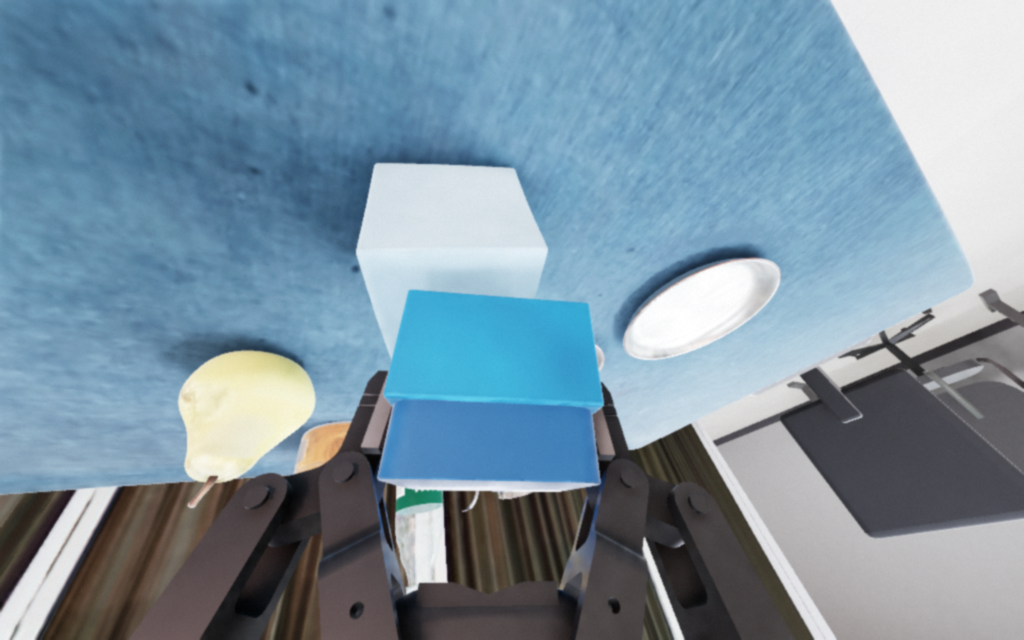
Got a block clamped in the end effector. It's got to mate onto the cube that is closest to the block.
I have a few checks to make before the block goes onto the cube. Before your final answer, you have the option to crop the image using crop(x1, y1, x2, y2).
crop(300, 160, 780, 640)
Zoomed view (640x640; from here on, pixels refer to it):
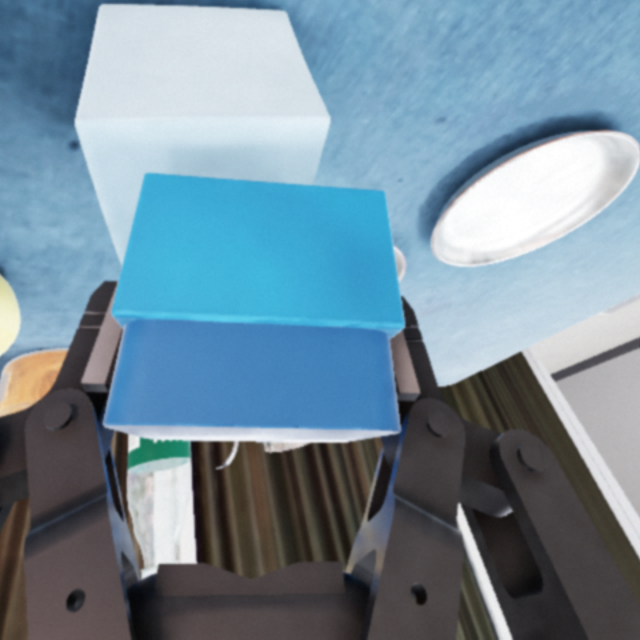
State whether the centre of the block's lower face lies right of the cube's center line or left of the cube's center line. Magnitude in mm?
14.2 mm right
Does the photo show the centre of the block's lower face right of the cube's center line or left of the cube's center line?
right
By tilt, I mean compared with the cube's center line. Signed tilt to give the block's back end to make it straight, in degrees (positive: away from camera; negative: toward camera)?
-7°
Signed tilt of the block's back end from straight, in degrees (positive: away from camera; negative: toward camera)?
+7°
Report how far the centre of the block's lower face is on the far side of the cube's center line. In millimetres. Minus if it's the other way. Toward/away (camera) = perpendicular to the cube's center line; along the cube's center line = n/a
4.1
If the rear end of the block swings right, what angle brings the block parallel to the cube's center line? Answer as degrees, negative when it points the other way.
12
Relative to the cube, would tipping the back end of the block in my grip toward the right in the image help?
Yes
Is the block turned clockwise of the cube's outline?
No.
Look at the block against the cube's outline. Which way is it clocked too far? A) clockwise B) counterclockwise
B
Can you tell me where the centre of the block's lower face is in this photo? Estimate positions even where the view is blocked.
(260, 238)
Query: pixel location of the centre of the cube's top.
(211, 209)
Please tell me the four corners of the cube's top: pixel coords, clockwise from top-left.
(72, 127), (329, 121), (293, 258), (122, 274)
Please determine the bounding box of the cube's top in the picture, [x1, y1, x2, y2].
[72, 121, 329, 274]
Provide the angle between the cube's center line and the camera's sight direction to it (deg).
50
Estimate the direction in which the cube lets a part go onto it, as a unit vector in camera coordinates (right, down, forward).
[-0.19, -0.77, 0.61]
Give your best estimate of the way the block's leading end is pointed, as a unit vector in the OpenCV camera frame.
[0.01, -0.85, 0.53]
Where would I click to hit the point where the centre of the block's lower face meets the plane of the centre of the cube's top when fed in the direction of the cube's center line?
(254, 210)
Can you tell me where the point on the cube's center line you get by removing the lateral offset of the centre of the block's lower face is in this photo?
(214, 238)
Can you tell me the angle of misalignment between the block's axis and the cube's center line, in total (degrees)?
14
